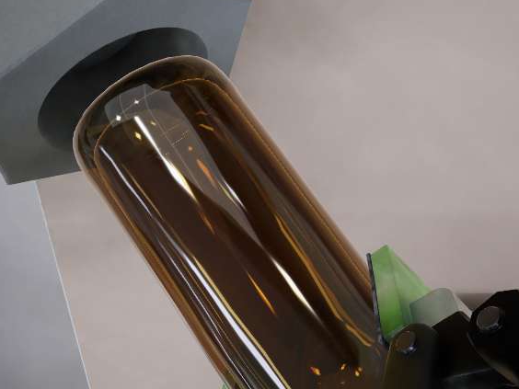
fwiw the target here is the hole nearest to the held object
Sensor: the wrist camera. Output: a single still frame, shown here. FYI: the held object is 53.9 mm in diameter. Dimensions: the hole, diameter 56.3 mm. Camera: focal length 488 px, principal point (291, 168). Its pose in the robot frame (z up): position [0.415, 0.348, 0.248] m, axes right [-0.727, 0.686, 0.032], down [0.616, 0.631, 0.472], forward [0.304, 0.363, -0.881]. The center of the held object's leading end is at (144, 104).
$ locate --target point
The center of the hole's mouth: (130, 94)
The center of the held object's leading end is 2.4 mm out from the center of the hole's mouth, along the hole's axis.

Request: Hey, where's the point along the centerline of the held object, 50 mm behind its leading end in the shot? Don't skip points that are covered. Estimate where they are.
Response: (233, 230)
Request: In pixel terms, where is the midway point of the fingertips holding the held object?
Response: (325, 314)
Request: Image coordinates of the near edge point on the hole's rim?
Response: (98, 48)
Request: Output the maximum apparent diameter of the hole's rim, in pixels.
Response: 188 px
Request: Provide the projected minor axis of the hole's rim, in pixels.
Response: 94 px
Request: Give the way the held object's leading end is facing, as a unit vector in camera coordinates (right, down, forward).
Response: [-0.59, -0.79, 0.16]
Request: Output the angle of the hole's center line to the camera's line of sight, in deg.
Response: 61 degrees
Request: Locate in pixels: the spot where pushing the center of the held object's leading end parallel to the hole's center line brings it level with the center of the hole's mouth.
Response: (140, 99)
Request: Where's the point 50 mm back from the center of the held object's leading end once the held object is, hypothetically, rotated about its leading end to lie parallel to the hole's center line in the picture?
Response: (231, 231)
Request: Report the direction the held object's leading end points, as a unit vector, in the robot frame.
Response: [0.00, -0.85, -0.53]
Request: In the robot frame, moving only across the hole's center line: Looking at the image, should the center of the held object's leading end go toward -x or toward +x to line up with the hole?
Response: -x
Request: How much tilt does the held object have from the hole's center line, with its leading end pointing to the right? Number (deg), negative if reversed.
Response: -1
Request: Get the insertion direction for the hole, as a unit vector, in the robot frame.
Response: [0.00, -0.82, -0.57]
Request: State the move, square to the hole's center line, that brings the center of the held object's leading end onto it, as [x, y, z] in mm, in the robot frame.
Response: [-1.2, -3.5, 5.0]
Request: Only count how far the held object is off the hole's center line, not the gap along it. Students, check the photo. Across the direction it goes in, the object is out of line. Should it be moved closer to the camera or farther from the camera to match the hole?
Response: Closer
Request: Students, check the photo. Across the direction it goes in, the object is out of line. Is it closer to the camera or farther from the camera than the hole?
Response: Farther
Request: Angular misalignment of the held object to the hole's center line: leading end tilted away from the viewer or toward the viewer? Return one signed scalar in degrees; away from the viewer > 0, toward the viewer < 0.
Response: -2
